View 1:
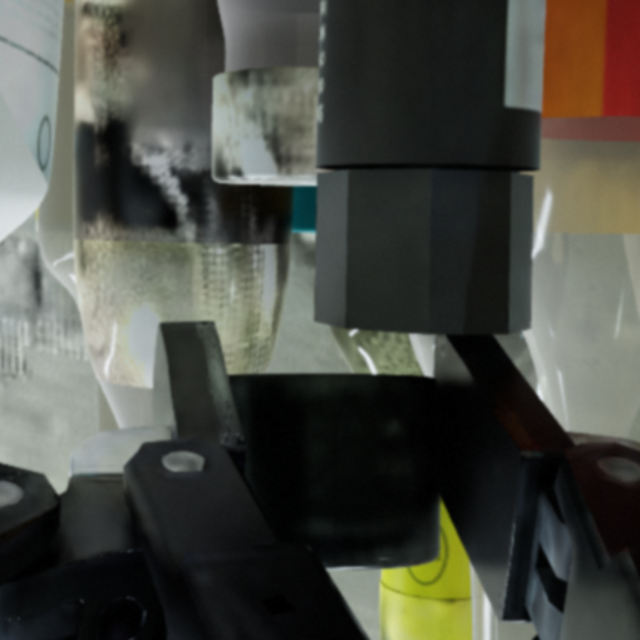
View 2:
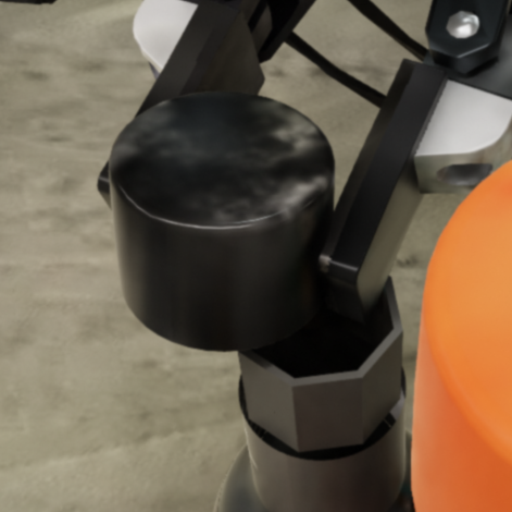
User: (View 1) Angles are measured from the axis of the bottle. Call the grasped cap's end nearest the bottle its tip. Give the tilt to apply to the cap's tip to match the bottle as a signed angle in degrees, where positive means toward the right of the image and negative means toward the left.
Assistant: +3°
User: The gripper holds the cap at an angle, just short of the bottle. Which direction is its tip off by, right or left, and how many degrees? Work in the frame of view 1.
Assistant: Left, 3 degrees
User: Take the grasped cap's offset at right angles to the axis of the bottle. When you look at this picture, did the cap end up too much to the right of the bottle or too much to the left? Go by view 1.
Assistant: left
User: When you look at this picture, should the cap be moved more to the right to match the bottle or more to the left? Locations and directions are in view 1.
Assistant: right
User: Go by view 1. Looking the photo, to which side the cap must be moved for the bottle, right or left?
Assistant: Right
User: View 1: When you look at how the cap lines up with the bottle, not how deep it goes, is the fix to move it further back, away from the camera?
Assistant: No
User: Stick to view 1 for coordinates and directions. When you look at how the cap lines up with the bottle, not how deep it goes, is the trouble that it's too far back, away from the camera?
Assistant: Yes
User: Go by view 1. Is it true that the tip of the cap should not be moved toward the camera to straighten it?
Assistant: No
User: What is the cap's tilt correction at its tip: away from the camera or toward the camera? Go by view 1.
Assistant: The tip needs 9° toward the camera.
